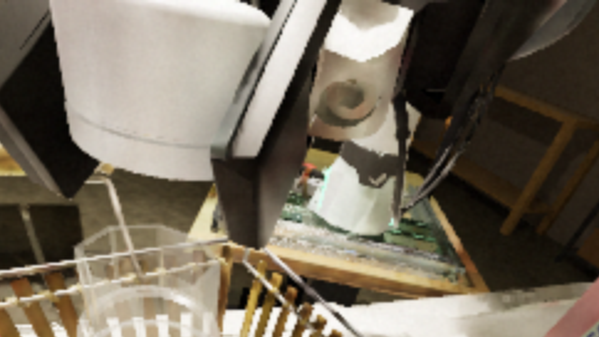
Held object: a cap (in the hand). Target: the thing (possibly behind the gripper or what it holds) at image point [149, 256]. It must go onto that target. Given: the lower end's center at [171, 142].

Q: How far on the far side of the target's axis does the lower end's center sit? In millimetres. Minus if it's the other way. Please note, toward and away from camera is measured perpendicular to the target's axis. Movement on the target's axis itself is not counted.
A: 5.4

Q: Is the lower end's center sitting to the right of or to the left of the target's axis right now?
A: right

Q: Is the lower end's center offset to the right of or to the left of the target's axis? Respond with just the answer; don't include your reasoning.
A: right
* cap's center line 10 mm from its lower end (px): [168, 72]
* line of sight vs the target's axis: 59 degrees
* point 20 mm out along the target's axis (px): [144, 143]
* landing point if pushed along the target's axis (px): [171, 243]
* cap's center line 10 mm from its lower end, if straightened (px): [170, 72]
